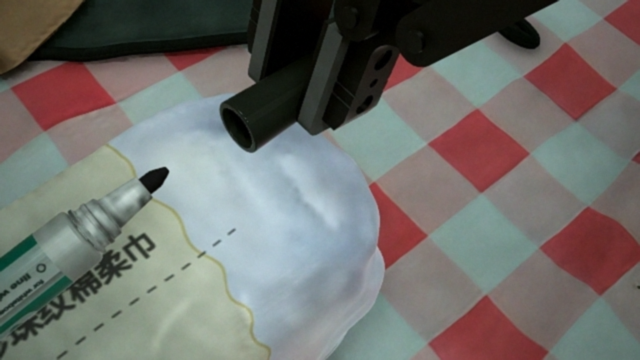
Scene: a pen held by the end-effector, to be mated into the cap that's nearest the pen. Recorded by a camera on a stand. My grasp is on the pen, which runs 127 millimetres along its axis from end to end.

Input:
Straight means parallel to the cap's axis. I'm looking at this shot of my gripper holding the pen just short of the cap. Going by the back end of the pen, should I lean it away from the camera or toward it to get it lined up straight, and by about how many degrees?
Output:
Toward the camera, 10°

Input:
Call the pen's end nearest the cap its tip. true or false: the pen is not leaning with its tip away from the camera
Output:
true
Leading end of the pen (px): [167, 169]
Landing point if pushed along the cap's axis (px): [236, 124]

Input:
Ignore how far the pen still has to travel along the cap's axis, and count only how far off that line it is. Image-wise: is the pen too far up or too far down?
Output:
Too far up

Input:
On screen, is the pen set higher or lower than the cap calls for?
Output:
higher
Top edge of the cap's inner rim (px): [224, 108]
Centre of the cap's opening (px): [237, 128]

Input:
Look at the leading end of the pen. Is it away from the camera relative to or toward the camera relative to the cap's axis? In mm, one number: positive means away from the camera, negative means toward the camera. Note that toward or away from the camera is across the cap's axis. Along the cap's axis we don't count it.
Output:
-1
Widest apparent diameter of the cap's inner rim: 46 px
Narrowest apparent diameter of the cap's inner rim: 17 px

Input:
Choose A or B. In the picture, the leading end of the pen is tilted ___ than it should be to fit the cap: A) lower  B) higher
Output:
B
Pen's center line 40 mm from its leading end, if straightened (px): [28, 258]
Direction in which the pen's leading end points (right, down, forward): [0.74, -0.63, 0.24]
